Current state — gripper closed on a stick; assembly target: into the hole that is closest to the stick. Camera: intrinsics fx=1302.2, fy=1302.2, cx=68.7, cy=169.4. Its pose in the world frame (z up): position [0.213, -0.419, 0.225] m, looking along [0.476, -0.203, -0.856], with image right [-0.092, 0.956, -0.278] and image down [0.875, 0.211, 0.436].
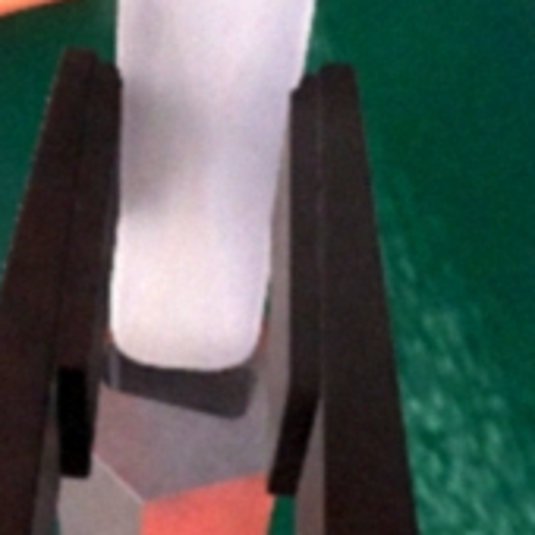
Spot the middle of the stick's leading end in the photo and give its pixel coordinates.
[182, 354]
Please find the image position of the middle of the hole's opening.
[177, 378]
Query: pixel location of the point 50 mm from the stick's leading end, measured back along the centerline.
[205, 99]
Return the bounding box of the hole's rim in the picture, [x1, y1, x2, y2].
[101, 338, 255, 418]
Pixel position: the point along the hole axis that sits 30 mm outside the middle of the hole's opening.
[183, 267]
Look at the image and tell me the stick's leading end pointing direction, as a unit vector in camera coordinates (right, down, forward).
[0.01, 0.69, 0.73]
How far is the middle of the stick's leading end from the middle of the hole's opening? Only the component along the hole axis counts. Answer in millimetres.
2.4 mm
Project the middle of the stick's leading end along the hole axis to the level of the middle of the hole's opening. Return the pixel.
[181, 362]
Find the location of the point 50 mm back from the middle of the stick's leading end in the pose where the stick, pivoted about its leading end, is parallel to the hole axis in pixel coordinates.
[195, 141]
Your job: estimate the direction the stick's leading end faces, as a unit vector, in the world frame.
[0.95, 0.01, -0.33]
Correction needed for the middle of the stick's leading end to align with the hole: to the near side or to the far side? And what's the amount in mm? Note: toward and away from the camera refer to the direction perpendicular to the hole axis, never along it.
Near side, 2.6 mm
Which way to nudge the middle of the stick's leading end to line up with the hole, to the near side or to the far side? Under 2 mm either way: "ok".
Near side
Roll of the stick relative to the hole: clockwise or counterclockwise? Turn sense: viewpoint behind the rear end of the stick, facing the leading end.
Counterclockwise
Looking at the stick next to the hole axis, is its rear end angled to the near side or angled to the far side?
Far side
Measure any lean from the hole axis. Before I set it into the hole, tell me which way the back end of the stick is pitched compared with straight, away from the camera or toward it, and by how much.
Away from the camera by 7°
